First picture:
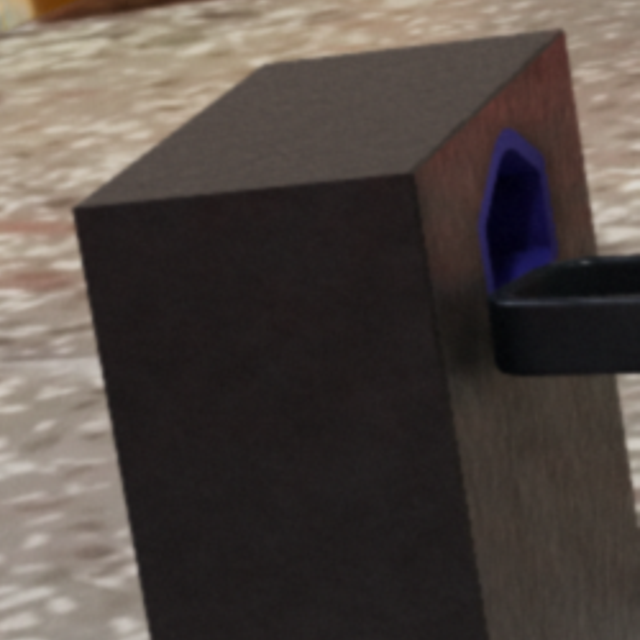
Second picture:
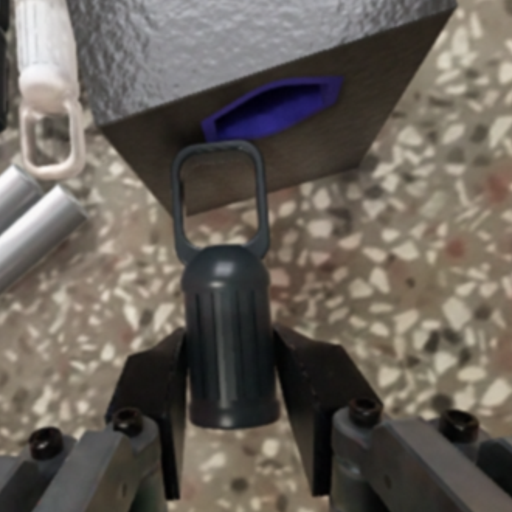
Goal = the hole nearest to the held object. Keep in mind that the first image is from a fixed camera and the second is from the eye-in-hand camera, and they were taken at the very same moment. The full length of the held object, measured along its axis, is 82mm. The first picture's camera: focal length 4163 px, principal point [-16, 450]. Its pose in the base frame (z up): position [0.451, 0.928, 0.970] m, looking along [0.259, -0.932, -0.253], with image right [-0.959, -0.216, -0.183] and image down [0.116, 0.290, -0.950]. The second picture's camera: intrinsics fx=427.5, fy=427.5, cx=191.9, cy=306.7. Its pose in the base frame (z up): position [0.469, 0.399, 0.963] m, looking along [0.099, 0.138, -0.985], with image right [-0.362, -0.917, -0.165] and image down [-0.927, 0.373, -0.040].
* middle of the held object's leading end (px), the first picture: [514, 316]
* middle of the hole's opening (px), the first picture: [519, 238]
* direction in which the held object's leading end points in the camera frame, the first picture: [-0.85, 0.01, 0.53]
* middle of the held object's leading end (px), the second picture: [215, 147]
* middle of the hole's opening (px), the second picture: [270, 112]
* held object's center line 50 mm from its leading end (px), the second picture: [227, 311]
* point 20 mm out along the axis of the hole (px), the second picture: [287, 178]
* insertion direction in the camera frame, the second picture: [-0.24, -0.97, 0.08]
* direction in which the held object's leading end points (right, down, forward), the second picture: [-0.07, -1.00, 0.04]
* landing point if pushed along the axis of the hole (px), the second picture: [213, 140]
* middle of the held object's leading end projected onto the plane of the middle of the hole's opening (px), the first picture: [496, 318]
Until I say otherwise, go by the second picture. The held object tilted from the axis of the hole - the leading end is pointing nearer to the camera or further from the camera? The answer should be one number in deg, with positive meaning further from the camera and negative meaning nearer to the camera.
0
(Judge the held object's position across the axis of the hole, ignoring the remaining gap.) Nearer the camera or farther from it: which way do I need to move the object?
Nearer the camera.
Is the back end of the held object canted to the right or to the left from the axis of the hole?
left
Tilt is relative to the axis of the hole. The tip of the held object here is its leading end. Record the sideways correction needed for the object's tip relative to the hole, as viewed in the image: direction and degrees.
Left, 10°
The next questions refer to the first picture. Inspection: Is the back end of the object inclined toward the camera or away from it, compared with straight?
The back end is inclined 10° toward the camera.
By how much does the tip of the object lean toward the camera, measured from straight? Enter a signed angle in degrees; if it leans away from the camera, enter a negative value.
-10°
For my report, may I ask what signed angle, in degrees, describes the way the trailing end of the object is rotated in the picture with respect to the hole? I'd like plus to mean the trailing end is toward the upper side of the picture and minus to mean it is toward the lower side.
-3°
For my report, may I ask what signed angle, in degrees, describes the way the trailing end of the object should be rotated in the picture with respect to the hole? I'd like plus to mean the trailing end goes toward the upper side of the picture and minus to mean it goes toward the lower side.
+3°
